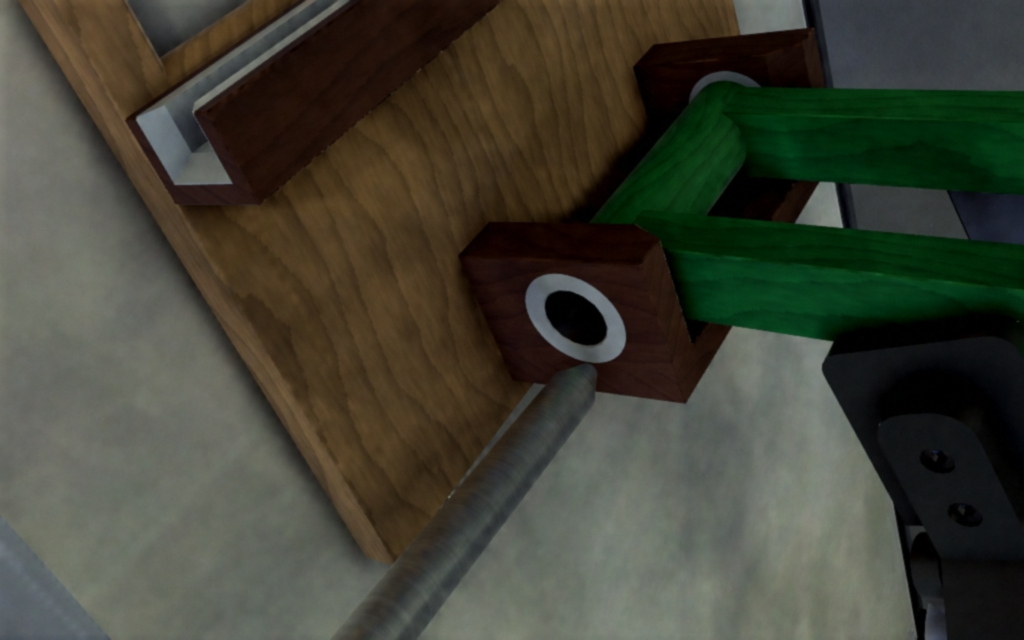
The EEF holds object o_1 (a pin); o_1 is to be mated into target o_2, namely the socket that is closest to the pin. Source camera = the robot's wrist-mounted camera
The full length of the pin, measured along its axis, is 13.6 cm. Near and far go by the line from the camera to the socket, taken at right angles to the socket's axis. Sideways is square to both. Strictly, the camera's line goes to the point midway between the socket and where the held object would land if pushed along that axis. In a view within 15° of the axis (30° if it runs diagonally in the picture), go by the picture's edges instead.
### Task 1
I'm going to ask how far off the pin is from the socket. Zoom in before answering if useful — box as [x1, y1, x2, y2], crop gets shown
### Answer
[460, 260, 740, 540]
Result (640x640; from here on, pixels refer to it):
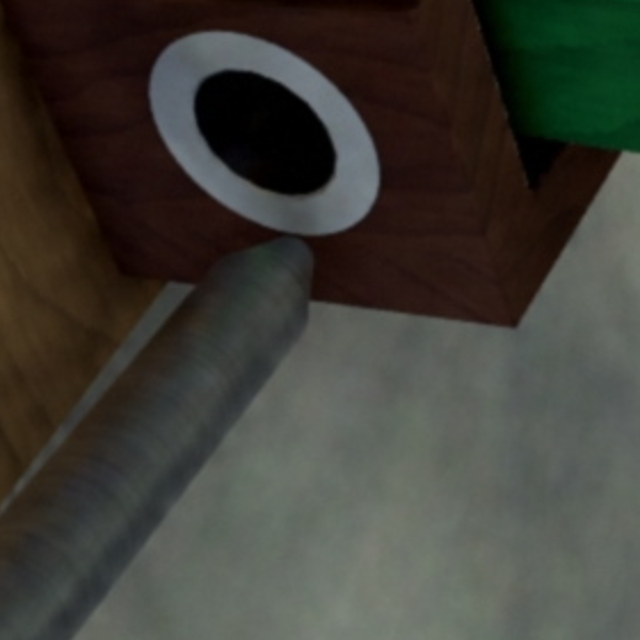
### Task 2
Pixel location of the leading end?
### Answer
[294, 254]
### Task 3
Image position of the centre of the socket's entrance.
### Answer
[263, 133]
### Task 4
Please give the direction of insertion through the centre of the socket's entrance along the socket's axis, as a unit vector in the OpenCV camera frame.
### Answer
[0.51, -0.63, 0.59]
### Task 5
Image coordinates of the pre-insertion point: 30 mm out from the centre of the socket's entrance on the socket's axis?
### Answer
[68, 389]
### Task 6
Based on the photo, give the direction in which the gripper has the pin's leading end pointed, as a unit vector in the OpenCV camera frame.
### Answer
[0.45, -0.44, 0.78]
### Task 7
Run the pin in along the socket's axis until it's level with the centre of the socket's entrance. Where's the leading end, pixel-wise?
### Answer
[312, 229]
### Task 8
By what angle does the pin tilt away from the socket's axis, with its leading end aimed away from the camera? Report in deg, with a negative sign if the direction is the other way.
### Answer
16
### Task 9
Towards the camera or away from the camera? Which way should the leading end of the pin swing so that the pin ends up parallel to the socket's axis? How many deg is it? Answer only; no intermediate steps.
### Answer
16° towards
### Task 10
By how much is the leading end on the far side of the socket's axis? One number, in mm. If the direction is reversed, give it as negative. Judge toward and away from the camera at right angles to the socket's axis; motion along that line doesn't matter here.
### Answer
6
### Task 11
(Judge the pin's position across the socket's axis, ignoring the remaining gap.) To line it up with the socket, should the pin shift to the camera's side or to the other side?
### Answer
the camera's side
